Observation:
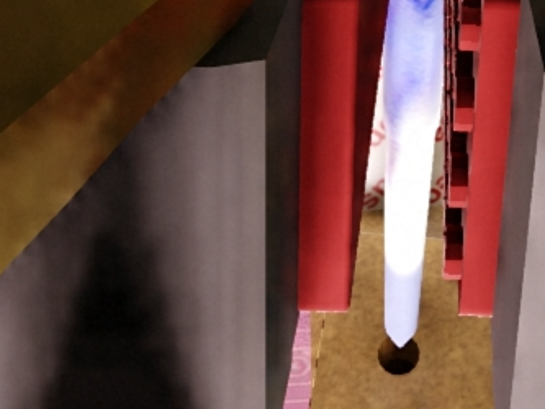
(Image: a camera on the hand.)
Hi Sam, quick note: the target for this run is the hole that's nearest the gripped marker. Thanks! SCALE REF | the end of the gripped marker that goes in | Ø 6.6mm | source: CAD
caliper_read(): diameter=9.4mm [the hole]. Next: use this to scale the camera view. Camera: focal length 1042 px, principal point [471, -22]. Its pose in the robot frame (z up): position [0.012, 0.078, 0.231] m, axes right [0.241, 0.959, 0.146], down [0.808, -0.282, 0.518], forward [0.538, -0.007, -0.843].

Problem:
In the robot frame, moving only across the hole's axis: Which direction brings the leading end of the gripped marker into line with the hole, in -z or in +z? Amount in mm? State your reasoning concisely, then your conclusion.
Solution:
Move right ≈ -0.3 mm, along [0.28, 0.96, 0.08]
Move away from the camera ≈ -1.3 mm, along [-0.24, 0.15, -0.96]
z: -0.3 × 0.08 + -1.3 × -0.96 = 1.2 mm
Answer: 1.2 mm +z

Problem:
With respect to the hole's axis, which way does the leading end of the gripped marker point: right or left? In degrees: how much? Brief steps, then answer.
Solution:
Leading end at [400, 343]
50 mm back along its center line: [403, 266]
If it were straight, that would be at [399, 232]
The difference has a component of 3.8 px right
At about 5.36 px/mm, that's 3.8 / 5.36 = 0.7 mm
Its back end leans asin(0.7 / 50) = 1° that way, so its leading end points left
Answer: 1 degree left

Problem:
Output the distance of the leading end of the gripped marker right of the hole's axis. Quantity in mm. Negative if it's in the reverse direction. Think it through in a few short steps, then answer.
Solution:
Leading end at [400, 343], hole at [398, 354]
Gap along the axis ≈ 2.7 mm
Pushed straight in, it lands at [400, 348]
Its miss has a component of 1.4 px right
Scale that way ≈ 4.44 px/mm
Offset = 1.4 / 4.44 = 0.3 mm
Answer: 0.3

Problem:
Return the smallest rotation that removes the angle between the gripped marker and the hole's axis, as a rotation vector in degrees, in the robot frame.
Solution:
[-2, -7, 0]

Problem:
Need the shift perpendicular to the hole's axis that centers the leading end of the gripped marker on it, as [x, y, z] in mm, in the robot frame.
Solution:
[0.2, -0.5, 1.2]

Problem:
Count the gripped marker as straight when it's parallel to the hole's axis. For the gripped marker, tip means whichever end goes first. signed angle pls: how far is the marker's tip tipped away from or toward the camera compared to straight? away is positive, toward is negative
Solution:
+8°

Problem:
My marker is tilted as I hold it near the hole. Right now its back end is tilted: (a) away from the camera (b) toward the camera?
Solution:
b

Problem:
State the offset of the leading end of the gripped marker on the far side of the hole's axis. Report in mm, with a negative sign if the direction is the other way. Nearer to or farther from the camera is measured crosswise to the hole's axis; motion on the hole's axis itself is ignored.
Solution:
1.3

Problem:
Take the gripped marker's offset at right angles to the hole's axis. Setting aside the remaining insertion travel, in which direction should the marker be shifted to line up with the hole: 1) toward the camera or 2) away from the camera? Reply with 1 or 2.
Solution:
1

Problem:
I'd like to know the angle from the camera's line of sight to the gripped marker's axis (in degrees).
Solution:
16

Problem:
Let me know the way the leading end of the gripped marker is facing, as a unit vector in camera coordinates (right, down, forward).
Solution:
[-0.07, 0.57, 0.82]

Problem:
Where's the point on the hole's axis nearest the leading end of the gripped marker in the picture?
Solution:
[398, 349]

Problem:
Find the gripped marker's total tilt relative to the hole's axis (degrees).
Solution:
8
